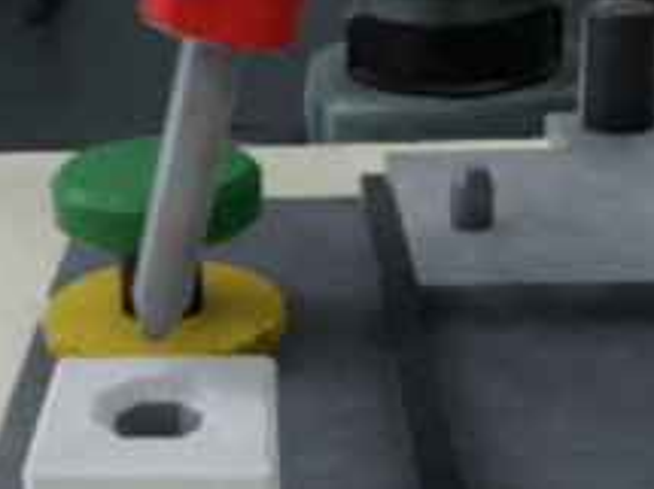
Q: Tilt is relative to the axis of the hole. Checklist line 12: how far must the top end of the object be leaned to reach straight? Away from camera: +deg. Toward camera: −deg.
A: -2°
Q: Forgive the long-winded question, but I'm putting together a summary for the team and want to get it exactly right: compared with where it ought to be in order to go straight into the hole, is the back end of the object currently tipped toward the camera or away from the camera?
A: Away
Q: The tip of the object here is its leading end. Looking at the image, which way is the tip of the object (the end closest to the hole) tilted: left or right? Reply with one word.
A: left
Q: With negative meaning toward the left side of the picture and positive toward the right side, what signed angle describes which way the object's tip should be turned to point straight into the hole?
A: +14°
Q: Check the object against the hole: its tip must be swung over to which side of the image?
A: Right
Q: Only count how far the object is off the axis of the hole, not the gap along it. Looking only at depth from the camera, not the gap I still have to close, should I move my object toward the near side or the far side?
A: Toward the near side.
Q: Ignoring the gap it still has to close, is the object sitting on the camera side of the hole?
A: No
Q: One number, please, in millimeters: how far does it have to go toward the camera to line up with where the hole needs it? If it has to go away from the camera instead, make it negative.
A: +6.0 mm
